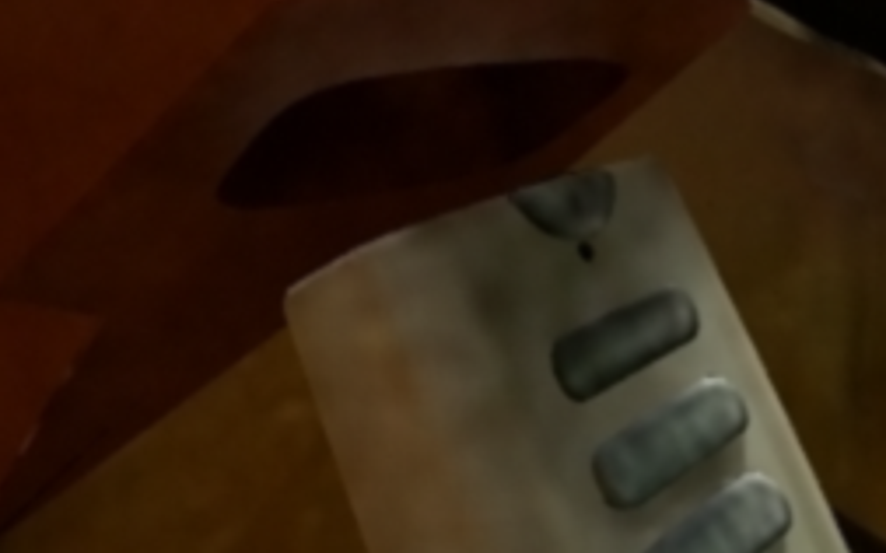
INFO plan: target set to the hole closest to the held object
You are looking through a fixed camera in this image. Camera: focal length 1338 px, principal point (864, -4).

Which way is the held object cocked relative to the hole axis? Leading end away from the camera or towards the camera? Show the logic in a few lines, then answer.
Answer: If it were straight, the held object would be seen about 74° from end-on
It's seen about 85° from end-on
Its tail end leans 85 - 74 = 11° away from the camera, so its leading end points towards the camera
Answer: towards

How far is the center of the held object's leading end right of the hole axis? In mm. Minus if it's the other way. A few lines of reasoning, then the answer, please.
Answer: Leading end at (483, 211), hole at (443, 129)
Gap along the axis ≈ 9.8 mm
Pushed straight in, it lands at (439, 133)
Its miss has a component of 5.9 px left
Scale that way ≈ 9.91 px/mm
Offset = 5.9 / 9.91 = 0.6 mm
Answer: -0.6

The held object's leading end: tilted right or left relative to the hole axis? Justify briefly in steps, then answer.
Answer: Leading end at (483, 211)
30 mm back along its center line: (596, 483)
If it were straight, that would be at (627, 466)
The difference has a component of 35.2 px left
At about 10.59 px/mm, that's 35.2 / 10.59 = 3.3 mm
Its tail end leans asin(3.3 / 30) = 6° that way, so its leading end points right
Answer: right

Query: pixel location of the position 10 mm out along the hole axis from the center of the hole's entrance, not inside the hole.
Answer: (488, 208)

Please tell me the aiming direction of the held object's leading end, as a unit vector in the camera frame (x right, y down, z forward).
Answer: [-0.42, -0.90, 0.12]

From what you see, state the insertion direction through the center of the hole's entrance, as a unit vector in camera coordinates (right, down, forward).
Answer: [-0.55, -0.80, 0.26]
